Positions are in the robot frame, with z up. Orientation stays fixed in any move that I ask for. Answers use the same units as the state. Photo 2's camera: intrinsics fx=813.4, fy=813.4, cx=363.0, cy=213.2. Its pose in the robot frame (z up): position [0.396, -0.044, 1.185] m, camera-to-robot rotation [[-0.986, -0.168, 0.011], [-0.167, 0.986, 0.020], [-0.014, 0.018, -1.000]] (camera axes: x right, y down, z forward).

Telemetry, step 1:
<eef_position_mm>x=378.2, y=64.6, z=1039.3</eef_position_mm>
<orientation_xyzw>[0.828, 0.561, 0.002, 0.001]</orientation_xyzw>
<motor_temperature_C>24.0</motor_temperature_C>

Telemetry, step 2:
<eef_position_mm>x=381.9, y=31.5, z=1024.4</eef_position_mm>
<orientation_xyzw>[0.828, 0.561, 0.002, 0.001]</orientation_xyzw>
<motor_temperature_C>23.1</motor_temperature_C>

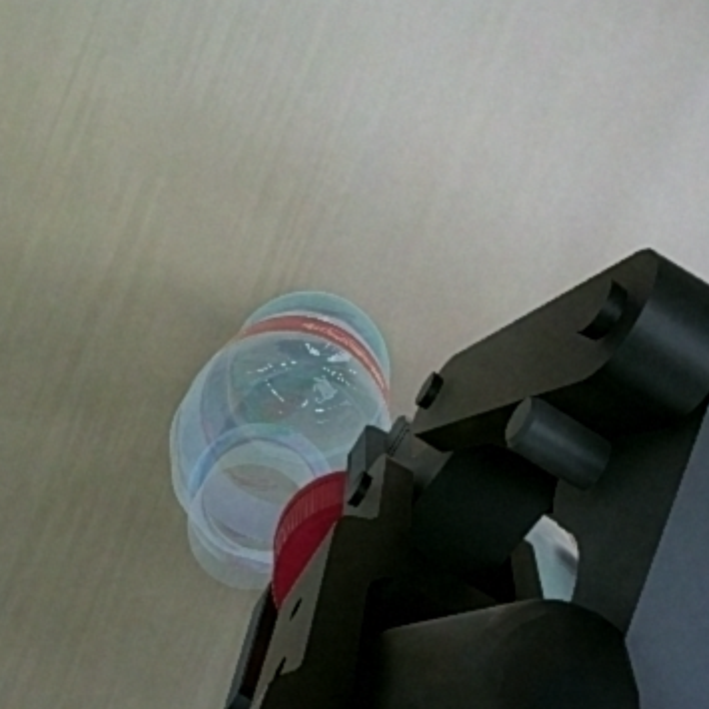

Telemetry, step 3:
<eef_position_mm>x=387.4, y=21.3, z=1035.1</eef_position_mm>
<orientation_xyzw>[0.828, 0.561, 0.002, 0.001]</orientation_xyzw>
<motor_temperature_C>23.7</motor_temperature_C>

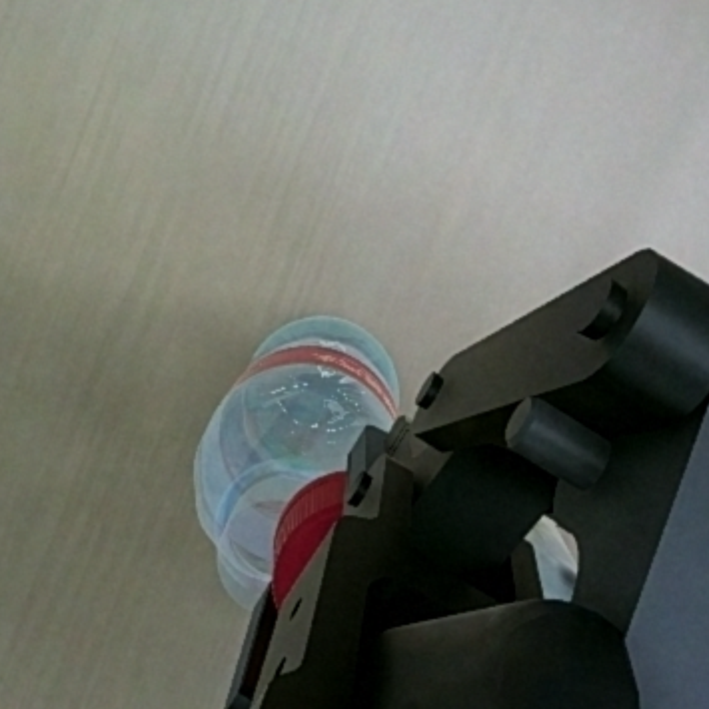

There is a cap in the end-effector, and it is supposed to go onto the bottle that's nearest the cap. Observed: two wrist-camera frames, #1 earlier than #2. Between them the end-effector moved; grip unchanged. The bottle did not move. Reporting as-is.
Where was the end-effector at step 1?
x=378.2, y=64.6, z=1039.3

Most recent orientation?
[0.828, 0.561, 0.002, 0.001]
